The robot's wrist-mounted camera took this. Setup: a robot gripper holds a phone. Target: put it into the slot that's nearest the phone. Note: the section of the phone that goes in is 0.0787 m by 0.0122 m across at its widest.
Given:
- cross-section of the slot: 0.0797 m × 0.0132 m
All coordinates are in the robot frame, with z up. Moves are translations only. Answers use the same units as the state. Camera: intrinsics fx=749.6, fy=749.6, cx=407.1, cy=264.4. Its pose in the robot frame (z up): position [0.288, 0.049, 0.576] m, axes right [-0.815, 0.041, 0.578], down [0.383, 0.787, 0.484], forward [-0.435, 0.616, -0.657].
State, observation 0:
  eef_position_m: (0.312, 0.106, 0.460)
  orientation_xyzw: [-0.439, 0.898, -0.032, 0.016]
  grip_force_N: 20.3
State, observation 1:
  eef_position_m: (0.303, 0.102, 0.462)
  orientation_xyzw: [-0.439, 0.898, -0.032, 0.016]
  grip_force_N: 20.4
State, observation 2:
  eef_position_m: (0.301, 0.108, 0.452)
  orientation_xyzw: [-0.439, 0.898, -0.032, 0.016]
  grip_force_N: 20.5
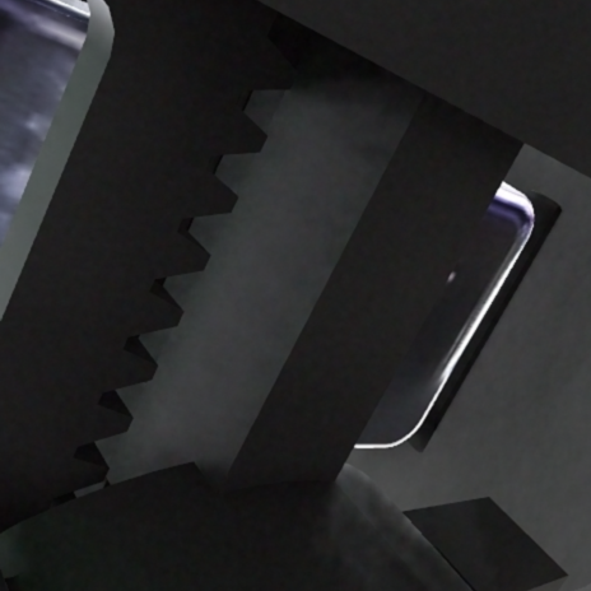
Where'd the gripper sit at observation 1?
(0.303, 0.102, 0.462)
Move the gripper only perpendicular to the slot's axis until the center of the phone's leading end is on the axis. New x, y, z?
(0.300, 0.107, 0.454)
